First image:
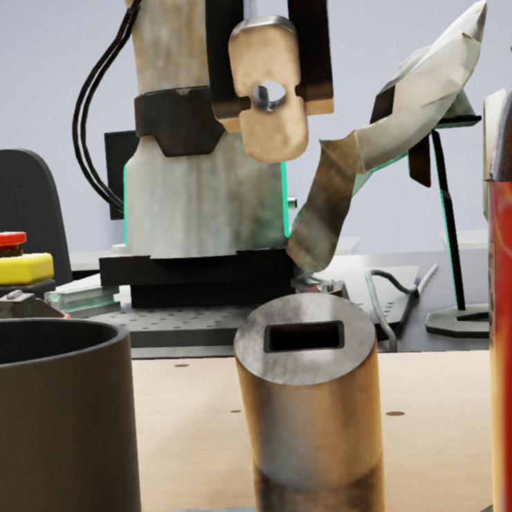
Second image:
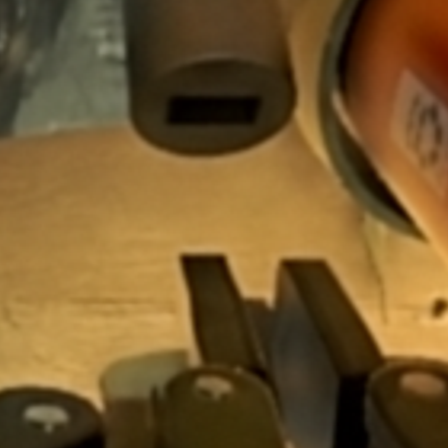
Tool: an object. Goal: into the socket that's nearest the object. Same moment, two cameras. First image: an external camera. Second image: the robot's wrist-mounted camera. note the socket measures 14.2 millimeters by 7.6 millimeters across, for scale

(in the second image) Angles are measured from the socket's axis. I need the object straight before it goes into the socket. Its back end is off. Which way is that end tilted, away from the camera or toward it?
Toward the camera.
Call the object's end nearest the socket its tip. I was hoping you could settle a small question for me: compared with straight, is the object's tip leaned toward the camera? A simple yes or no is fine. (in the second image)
No
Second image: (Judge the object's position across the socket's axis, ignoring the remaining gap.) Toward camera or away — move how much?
4 mm away from the camera.
